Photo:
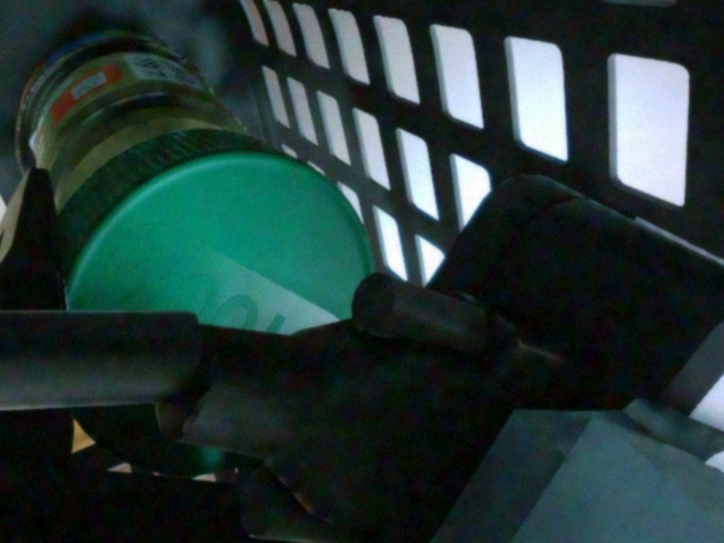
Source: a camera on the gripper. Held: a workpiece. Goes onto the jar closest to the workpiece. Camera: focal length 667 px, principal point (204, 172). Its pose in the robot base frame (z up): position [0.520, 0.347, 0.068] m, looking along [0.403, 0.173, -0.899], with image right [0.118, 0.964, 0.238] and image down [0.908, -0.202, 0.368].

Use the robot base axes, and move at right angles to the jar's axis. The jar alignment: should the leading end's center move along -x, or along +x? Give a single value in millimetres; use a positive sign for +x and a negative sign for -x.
4.9

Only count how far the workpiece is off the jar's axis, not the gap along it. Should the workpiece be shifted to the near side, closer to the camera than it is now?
No

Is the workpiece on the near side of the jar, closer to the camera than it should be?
Yes

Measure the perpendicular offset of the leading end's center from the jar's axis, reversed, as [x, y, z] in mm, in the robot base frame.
[4.9, 1.0, 0.0]

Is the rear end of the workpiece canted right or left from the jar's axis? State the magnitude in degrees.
Right, 9.1°

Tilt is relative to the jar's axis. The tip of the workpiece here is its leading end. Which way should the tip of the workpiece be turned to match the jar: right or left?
Right

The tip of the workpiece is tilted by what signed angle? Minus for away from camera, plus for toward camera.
-5.8°

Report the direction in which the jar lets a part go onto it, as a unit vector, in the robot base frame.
[0.00, 0.00, -1.00]
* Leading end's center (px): (194, 282)
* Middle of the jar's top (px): (168, 223)
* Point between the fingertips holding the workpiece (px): (167, 238)
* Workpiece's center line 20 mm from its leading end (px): (229, 321)
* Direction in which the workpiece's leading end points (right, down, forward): [-0.35, -0.21, 0.91]
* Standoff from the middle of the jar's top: 38.5 mm
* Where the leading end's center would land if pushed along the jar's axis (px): (161, 208)
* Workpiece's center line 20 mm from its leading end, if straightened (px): (218, 337)
